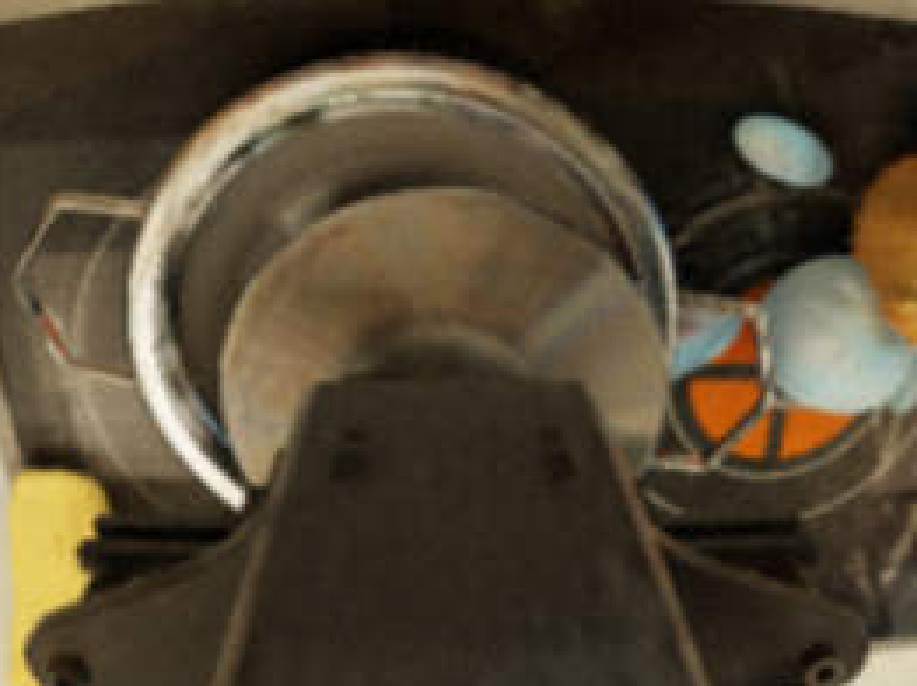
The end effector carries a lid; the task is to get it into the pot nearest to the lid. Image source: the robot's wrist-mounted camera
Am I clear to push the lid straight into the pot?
No. Shift the lid 9.0 mm left and 11.0 mm to the near side. Then guide it straight in.
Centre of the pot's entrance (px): [395, 343]
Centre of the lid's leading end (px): [442, 408]
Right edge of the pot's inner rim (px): [637, 353]
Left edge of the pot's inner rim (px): [156, 337]
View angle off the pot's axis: 26°
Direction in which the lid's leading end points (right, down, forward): [-0.03, -0.49, 0.87]
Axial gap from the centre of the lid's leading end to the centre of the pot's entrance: 3.4 mm
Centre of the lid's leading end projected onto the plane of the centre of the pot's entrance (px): [442, 398]
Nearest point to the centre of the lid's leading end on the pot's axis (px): [394, 352]
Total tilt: 1°
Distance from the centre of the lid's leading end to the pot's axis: 14.2 mm
